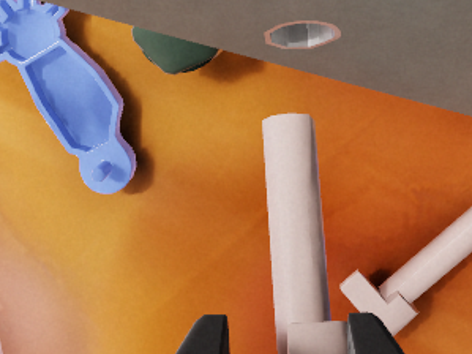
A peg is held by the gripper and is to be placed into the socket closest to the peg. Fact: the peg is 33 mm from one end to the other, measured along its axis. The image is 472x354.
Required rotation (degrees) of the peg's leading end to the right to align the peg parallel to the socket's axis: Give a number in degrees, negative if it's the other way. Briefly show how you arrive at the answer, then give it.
Leading end at (287, 120)
20 mm back along its center line: (300, 292)
If it were straight, that would be at (298, 292)
The difference has a component of 1.8 px to the right
At about 8.88 px/mm, that's 1.8 / 8.88 = 0.2 mm
Its tail end leans asin(0.2 / 20) = 1° that way, so its leading end points to the left
=> 1
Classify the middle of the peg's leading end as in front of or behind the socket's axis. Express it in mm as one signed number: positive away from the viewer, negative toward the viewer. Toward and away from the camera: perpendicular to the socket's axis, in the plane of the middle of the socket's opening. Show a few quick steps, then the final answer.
Leading end at (287, 120), socket at (301, 35)
Gap along the axis ≈ 9.5 mm
Pushed straight in, it lands at (283, 46)
Its miss has a component of 10.1 px away from the viewer
Scale that way ≈ 2.88 px/mm
Offset = 10.1 / 2.88 = 3.5 mm
=> 3.5
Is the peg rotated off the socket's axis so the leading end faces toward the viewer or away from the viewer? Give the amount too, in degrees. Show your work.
Leading end at (287, 120)
20 mm back along its center line: (300, 292)
If it were straight, that would be at (298, 292)
The difference has a component of 0.1 px away from the viewer
At about 0.99 px/mm, that's 0.1 / 0.99 = 0.1 mm
Its tail end leans asin(0.1 / 20) = 0° that way
=> 0°
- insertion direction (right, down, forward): [-0.05, -0.92, 0.39]
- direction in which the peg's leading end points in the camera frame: [-0.06, -0.92, 0.39]
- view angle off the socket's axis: 69°
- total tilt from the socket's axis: 1°
